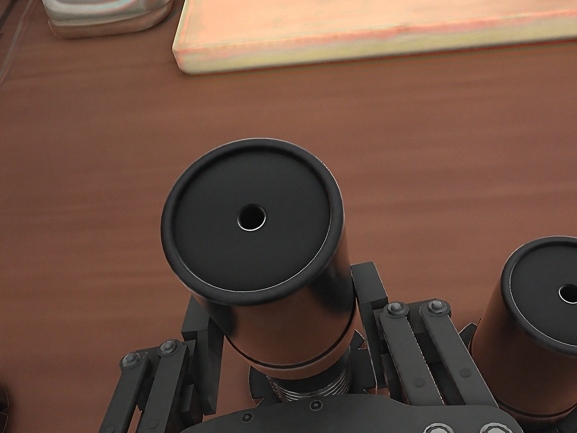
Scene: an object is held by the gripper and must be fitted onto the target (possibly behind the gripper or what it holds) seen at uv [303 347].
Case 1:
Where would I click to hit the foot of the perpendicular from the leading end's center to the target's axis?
[293, 312]
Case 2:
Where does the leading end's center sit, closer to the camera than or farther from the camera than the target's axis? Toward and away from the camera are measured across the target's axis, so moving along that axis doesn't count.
Closer
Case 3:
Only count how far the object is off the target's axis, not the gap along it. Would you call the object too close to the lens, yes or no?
Yes
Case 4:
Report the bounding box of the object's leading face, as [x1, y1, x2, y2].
[230, 255, 356, 379]
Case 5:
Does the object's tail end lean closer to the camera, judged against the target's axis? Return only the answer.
Yes
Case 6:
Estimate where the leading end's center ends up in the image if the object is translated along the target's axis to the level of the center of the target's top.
[303, 349]
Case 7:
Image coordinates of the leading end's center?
[292, 314]
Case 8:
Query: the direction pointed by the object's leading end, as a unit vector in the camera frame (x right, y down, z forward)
[0.13, 0.45, 0.88]
